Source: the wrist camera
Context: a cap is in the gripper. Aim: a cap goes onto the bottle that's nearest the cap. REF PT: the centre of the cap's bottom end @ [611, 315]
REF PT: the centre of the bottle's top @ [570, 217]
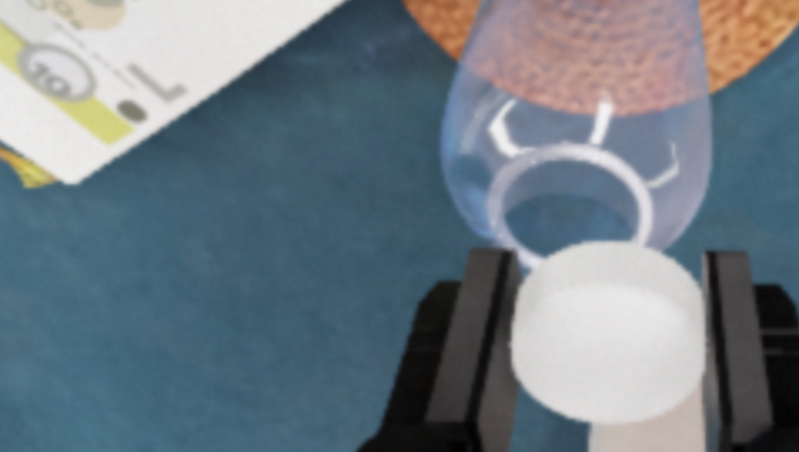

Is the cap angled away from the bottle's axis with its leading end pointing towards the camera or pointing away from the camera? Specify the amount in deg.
away, 2 degrees
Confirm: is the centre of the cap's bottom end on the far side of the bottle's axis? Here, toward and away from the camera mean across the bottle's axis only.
yes
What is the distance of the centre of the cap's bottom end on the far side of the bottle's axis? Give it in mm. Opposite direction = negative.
2
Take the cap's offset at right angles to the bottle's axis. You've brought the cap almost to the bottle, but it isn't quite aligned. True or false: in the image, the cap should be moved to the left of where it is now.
True
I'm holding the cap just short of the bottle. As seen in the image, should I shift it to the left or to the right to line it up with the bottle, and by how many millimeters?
To the left, 8 mm
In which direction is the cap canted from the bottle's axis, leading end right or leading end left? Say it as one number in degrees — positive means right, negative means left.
0
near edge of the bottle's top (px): [574, 145]
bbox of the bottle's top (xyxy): [485, 145, 654, 279]
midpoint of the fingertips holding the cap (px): [610, 317]
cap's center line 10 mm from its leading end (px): [609, 358]
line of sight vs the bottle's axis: 38 degrees
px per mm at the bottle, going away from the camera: 4.3
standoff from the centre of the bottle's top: 23 mm
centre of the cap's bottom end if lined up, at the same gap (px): [561, 303]
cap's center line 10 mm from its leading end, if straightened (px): [609, 360]
